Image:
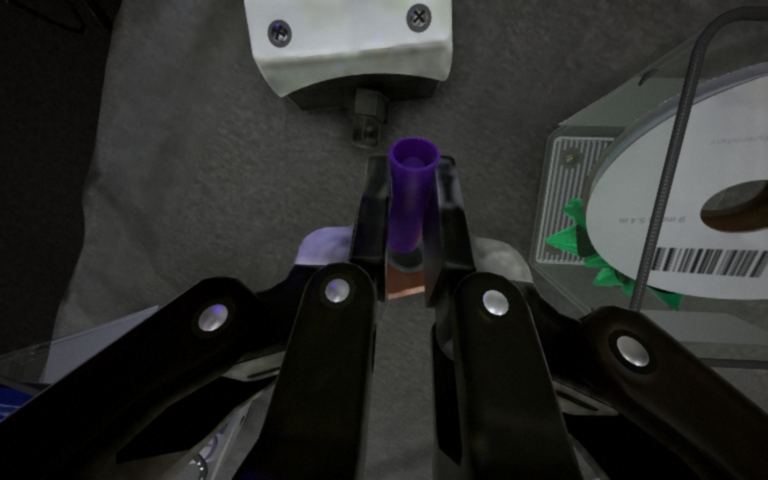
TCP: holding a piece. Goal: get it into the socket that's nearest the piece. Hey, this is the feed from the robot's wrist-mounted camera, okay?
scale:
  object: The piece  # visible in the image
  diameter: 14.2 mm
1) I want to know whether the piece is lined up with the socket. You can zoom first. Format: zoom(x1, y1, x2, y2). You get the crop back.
zoom(320, 130, 480, 290)
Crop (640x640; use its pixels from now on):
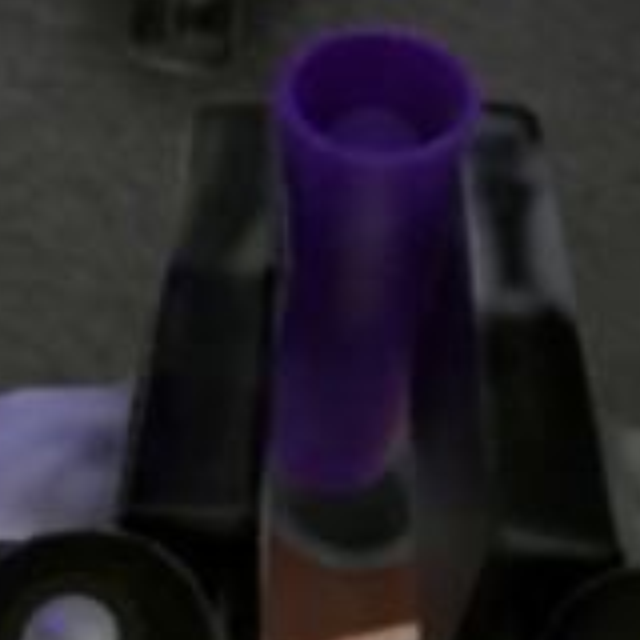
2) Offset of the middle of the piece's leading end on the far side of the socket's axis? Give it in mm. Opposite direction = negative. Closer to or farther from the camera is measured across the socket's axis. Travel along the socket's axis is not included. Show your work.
Leading end at [331, 436], socket at [353, 472]
Gap along the axis ≈ 4.3 mm
Pushed straight in, it lands at [329, 449]
Its miss has a component of 16.8 px to the far side
Scale that way ≈ 8.49 px/mm
Offset = 16.8 / 8.49 = 2.0 mm
Answer: +2.0
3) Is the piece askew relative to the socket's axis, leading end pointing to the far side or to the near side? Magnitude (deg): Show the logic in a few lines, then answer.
If it were straight, the piece would be seen about 20° from end-on
It's seen about 31° from end-on
Its back end leans 31 - 20 = 11° to the far side, so its leading end points to the near side
Answer: 11° to the near side
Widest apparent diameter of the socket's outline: 160 px
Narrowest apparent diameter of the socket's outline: 150 px
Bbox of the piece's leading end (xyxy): [265, 381, 397, 494]
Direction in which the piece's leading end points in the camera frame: [0.00, 0.51, 0.86]
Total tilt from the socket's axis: 11°
